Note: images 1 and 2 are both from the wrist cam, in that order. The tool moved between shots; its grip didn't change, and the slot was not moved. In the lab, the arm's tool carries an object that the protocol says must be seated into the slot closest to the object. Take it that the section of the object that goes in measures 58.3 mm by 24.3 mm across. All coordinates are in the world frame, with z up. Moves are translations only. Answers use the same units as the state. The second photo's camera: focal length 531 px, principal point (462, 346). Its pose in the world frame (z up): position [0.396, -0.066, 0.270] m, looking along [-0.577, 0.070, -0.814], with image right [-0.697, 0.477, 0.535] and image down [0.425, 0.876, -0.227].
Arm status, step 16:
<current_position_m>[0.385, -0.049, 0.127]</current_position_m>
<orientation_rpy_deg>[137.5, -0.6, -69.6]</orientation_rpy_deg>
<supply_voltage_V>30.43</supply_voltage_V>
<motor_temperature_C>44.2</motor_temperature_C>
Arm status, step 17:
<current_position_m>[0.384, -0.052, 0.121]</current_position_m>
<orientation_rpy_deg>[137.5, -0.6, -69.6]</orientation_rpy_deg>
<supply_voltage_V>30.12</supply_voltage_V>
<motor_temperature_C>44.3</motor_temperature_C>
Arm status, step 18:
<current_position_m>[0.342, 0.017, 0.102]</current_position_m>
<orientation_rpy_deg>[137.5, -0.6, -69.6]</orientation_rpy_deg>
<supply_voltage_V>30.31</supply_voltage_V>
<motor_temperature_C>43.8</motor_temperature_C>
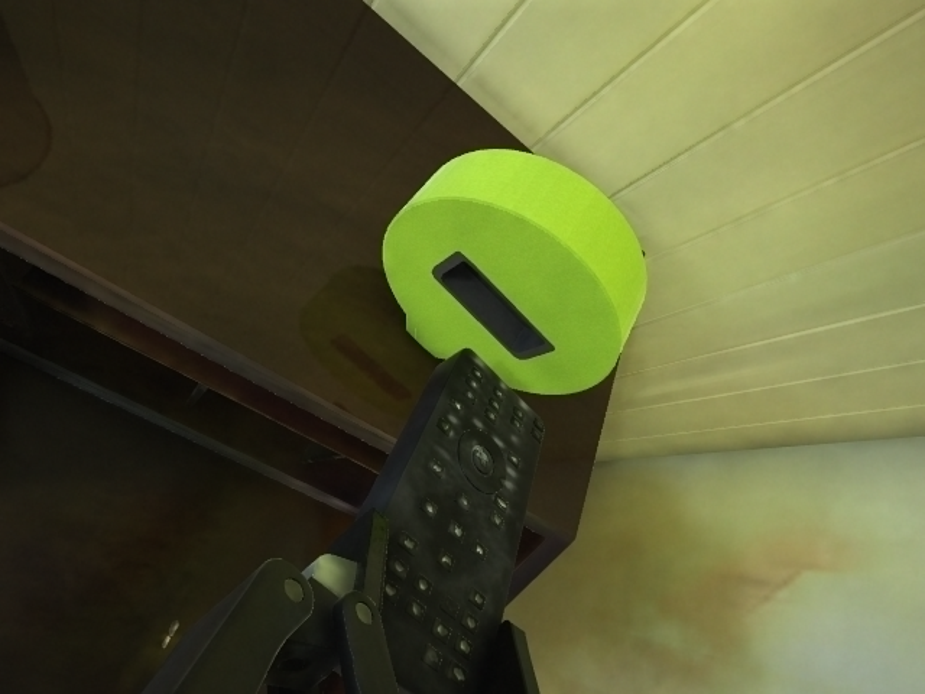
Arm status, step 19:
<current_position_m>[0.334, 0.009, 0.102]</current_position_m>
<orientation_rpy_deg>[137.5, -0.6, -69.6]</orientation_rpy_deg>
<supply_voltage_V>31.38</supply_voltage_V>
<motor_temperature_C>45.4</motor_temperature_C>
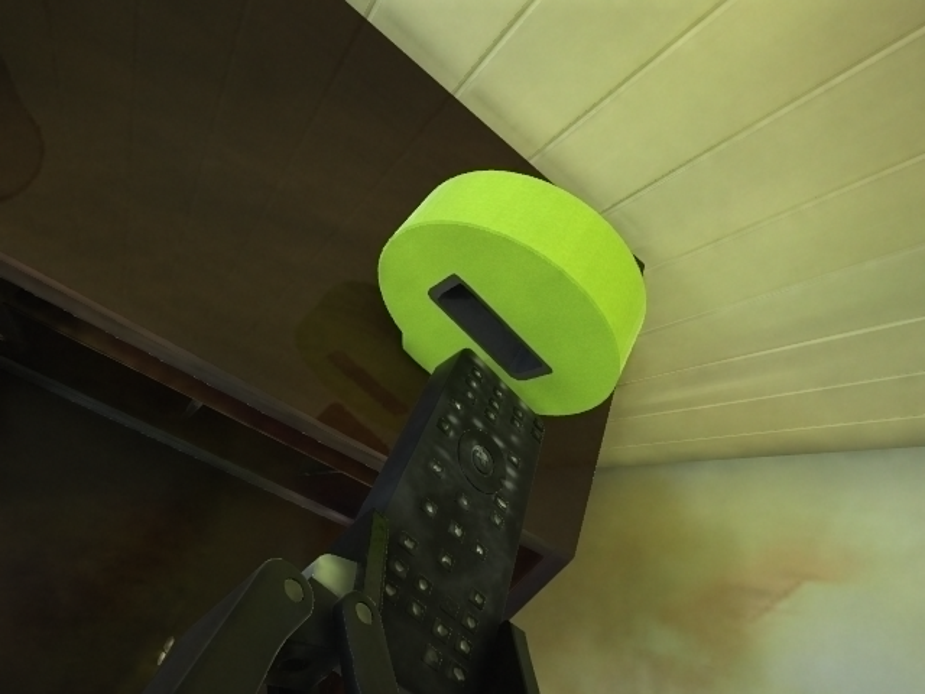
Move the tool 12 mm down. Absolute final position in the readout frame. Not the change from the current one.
[0.334, 0.009, 0.090]
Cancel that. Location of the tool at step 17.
[0.384, -0.052, 0.121]
